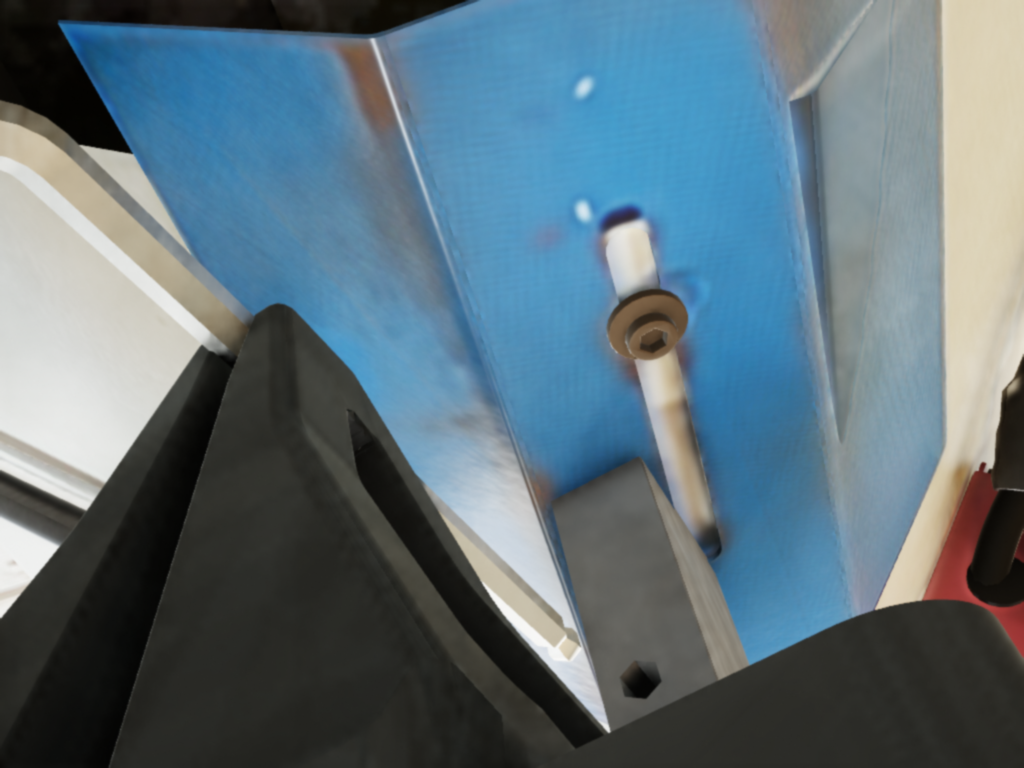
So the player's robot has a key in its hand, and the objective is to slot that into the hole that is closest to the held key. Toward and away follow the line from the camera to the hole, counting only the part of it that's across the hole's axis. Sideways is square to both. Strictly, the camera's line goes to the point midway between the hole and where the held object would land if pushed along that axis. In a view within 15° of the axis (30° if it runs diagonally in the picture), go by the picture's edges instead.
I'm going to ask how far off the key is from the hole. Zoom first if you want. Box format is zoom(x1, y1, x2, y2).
zoom(470, 528, 710, 768)
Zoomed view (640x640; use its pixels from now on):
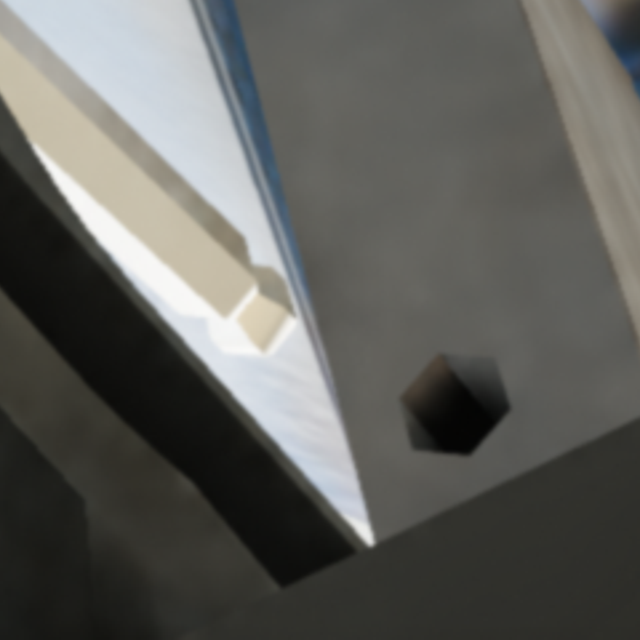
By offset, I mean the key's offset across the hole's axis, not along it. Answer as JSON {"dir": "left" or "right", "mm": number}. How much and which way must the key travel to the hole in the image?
{"dir": "right", "mm": 5.3}
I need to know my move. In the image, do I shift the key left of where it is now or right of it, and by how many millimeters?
Right of it, 5.3 mm
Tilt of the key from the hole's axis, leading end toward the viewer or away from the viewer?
Away
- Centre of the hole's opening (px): (454, 403)
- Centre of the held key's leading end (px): (266, 325)
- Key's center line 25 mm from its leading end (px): (73, 146)
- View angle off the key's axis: 33 degrees
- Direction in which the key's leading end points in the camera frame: [0.44, 0.54, 0.72]
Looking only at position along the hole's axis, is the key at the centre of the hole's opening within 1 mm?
No
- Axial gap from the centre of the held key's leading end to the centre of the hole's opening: 14.4 mm
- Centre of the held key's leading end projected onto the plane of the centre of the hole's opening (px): (361, 431)
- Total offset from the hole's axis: 6.1 mm
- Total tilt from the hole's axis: 5 degrees
